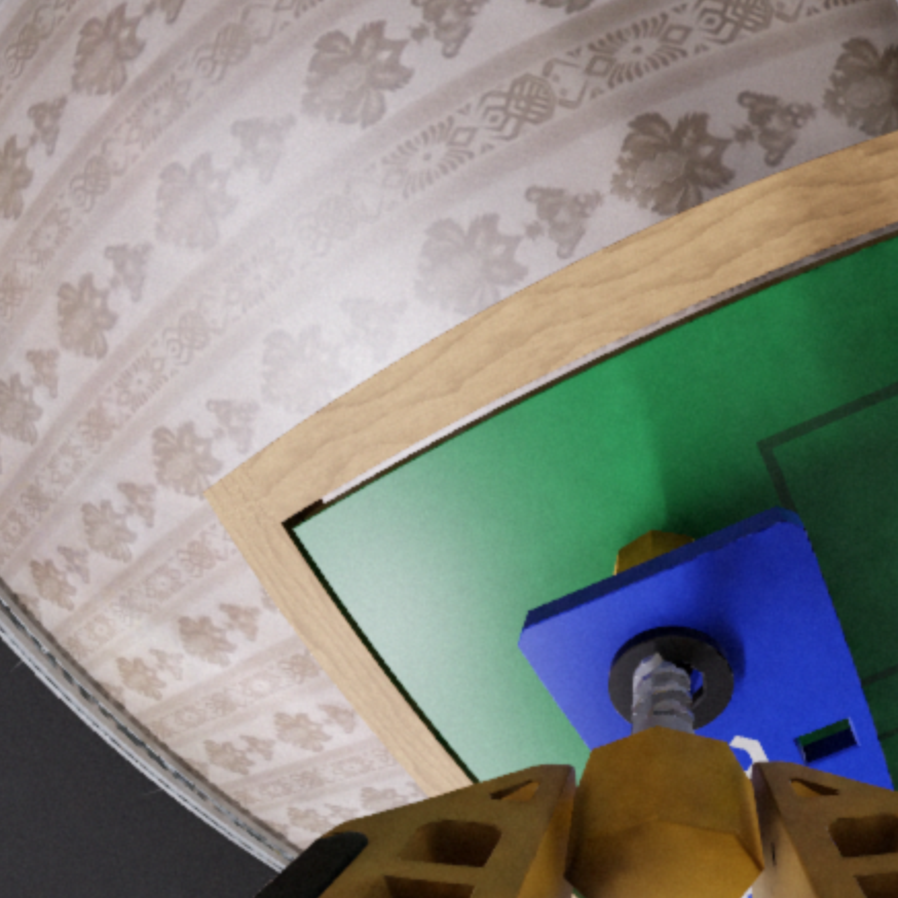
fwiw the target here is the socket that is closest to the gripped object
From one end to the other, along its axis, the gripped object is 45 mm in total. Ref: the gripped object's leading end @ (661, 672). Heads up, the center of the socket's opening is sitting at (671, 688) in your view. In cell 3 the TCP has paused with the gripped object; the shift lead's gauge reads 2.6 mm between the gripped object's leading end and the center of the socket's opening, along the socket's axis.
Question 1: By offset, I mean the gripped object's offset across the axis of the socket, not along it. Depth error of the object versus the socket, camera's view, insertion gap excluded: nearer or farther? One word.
nearer

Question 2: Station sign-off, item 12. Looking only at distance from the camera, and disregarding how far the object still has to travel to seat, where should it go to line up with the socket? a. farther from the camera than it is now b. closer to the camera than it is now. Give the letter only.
a

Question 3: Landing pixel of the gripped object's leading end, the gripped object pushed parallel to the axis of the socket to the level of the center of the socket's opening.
(661, 664)

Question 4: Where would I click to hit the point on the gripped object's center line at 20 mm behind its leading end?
(662, 749)

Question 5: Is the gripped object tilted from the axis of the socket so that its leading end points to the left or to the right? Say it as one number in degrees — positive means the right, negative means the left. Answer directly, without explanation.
+1

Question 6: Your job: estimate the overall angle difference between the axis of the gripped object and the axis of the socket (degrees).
1
